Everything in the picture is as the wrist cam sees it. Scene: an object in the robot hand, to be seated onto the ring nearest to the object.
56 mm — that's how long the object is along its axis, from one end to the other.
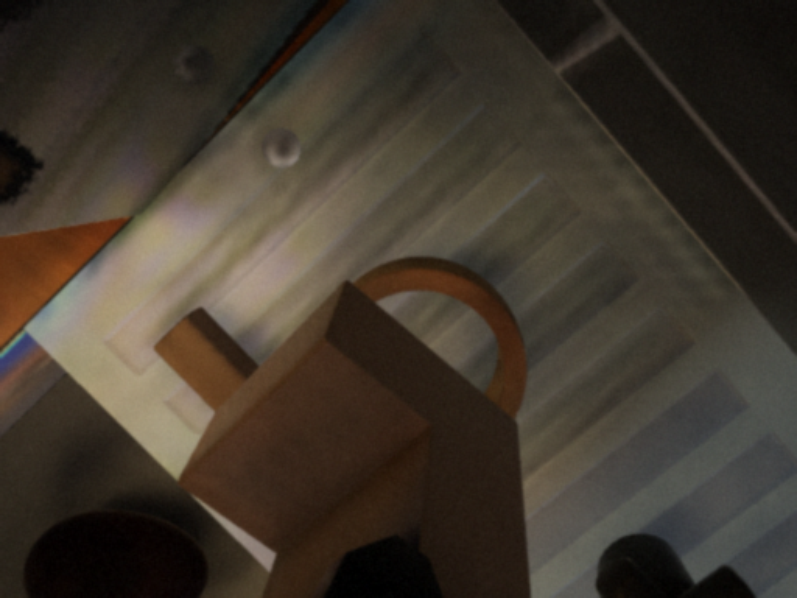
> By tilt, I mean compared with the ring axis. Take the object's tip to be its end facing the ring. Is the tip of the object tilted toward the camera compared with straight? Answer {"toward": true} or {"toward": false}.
{"toward": true}

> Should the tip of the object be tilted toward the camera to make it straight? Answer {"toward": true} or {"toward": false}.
{"toward": false}

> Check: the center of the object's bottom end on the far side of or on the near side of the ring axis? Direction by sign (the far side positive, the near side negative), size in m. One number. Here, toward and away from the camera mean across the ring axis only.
-0.0051

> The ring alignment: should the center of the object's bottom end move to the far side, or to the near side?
far side

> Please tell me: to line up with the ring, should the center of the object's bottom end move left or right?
right

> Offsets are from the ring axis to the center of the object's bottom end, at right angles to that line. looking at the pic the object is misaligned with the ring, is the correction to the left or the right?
to the right

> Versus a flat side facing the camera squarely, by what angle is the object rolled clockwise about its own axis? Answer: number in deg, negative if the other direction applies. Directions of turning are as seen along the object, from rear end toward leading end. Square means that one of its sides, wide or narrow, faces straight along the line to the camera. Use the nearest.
29.7

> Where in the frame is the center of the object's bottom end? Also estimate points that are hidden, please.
(363, 415)

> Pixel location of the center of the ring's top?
(419, 373)

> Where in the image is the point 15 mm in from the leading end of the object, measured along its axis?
(345, 493)

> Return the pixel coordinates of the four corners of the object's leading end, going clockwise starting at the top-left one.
(347, 276), (519, 421), (378, 531), (214, 410)

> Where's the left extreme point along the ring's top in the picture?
(313, 355)

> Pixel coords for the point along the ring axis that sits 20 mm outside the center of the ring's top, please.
(416, 411)

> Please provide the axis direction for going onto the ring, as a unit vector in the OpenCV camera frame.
[0.05, -0.20, 0.98]

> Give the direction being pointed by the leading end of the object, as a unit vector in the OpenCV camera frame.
[0.10, -0.45, 0.89]

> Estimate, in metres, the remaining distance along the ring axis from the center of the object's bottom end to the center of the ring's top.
0.0384 m

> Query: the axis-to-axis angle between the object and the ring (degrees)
15.3
